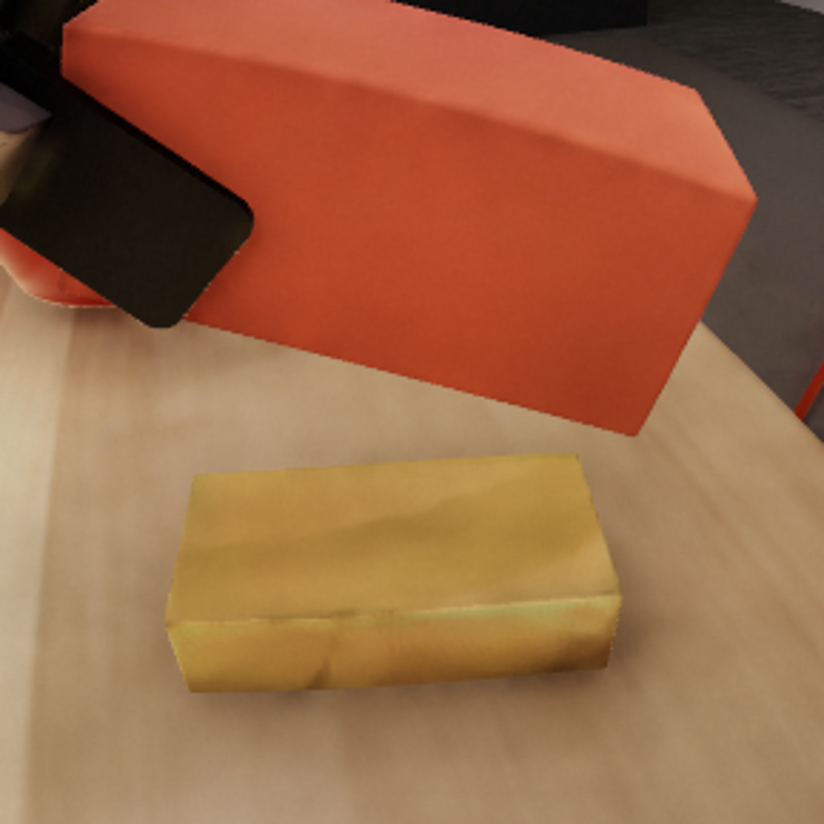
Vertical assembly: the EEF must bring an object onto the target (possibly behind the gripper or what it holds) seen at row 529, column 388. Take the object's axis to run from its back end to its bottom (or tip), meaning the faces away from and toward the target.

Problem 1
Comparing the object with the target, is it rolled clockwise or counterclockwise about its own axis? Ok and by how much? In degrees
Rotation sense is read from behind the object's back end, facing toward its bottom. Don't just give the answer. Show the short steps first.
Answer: Across its bottom, its midline runs from [104, 229] to [623, 359]
Matched to the target, that would run from [92, 248] to [617, 337]
So it's rolled about 8° clockwise
Answer: clockwise, 8°

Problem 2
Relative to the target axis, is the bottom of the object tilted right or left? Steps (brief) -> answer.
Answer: Bottom at [364, 289]
30 mm back along its center line: [413, 91]
If it were straight, that would be at [345, 80]
The difference has a component of 65.9 px right
At about 8.11 px/mm, that's 65.9 / 8.11 = 8.1 mm
Its back end leans asin(8.1 / 30) = 16° that way, so its bottom points left
Answer: left

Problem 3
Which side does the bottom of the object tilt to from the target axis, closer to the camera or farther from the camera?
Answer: farther

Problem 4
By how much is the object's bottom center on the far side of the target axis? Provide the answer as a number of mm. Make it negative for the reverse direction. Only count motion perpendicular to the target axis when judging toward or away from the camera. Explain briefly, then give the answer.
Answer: Bottom at [364, 289], target at [388, 529]
Gap along the axis ≈ 45.2 mm
Pushed straight on, it lands at [385, 529]
Its miss has a component of 0.0 px closer to the camera
Scale that way ≈ 3.98 px/mm
Offset = 0.0 / 3.98 = 0.0 mm
Answer: 0.0

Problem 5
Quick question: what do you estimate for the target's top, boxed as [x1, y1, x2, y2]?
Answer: [158, 446, 625, 623]

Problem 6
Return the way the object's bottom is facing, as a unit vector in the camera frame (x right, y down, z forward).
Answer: [-0.19, 0.71, 0.68]

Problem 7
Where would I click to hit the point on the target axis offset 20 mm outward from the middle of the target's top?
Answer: [380, 434]
